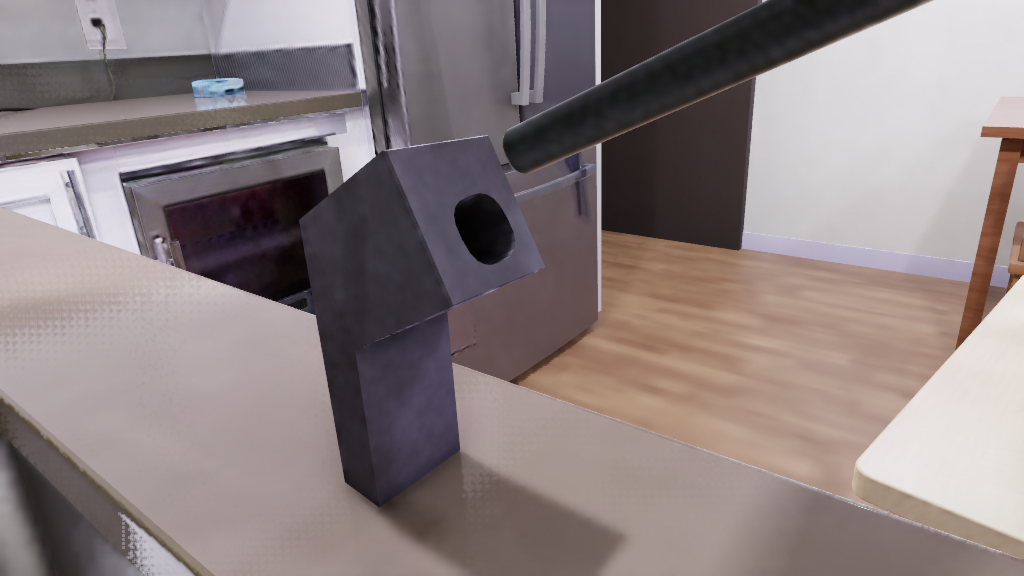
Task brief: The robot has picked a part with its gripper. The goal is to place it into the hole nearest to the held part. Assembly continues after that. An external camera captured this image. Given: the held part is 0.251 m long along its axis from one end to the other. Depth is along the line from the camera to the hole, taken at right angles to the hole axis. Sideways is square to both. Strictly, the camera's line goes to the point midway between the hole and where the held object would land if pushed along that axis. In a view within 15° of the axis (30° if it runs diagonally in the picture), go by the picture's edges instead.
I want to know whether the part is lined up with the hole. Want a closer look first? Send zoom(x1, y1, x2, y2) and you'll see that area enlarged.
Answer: zoom(280, 0, 640, 360)
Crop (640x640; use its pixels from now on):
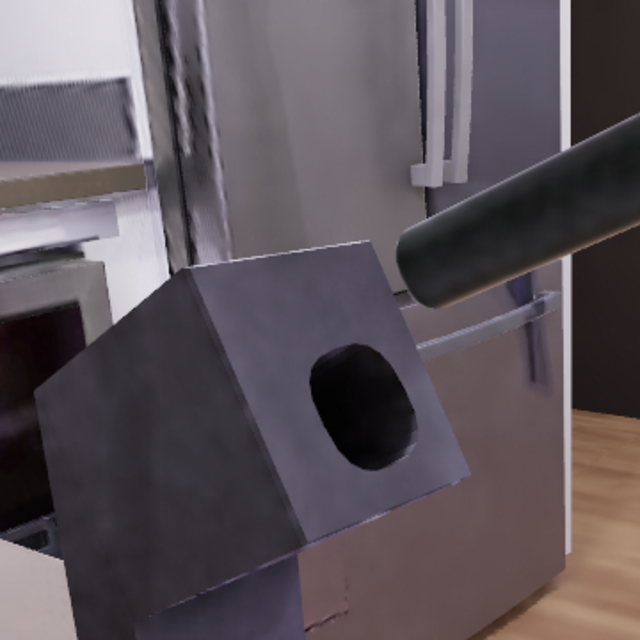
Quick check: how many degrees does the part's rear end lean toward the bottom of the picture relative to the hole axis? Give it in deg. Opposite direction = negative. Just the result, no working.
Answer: 6.5
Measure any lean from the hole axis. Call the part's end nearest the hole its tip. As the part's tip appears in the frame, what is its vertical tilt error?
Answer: Tip tilted up
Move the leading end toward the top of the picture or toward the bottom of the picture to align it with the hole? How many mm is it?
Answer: down, 8.3 mm
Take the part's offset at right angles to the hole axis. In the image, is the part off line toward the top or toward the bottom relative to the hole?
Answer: Toward the top
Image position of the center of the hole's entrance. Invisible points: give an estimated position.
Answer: (365, 406)
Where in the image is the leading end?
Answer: (419, 271)
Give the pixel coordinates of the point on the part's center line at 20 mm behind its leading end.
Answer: (602, 187)
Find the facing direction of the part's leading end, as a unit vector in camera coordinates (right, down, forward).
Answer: [-0.73, 0.20, 0.66]
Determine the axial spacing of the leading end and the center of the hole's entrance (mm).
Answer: 14.6 mm
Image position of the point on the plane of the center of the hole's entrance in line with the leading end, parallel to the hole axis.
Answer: (321, 335)
